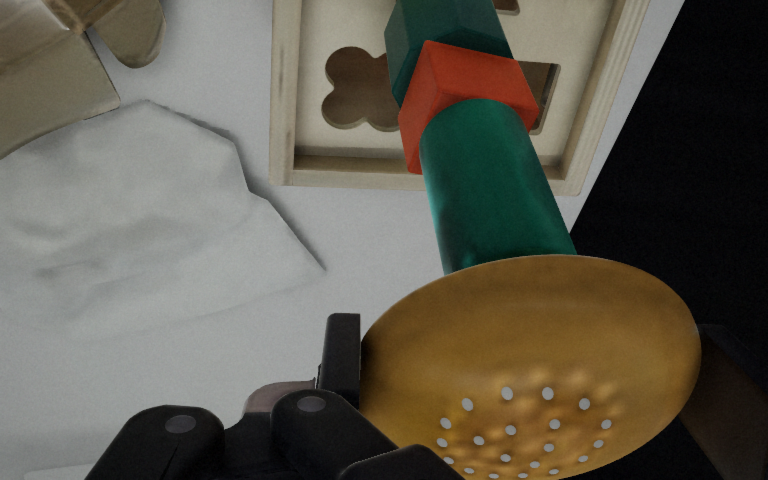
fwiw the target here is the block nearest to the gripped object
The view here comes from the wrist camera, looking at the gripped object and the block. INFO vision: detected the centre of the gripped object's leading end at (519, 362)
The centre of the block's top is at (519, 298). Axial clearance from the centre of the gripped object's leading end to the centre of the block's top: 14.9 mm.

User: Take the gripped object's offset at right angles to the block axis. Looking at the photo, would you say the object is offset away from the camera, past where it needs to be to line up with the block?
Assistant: Yes

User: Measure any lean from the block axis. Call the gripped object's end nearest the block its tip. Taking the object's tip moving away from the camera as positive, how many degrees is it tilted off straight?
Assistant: -4.6°

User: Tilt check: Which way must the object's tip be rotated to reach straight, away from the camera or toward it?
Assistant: The tip must be rotated 4.6° away from the camera.

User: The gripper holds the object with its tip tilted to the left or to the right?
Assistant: The tip is tilted to the right.

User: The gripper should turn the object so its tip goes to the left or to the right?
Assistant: So the tip goes to the left.

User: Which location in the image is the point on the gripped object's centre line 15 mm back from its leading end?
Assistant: (532, 425)

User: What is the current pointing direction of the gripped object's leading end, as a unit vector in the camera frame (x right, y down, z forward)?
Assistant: [-0.05, -0.74, 0.68]

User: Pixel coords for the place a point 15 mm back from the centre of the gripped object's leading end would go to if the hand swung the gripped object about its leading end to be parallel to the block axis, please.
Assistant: (536, 421)

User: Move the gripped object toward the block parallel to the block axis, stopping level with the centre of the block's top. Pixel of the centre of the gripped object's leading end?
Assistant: (504, 310)
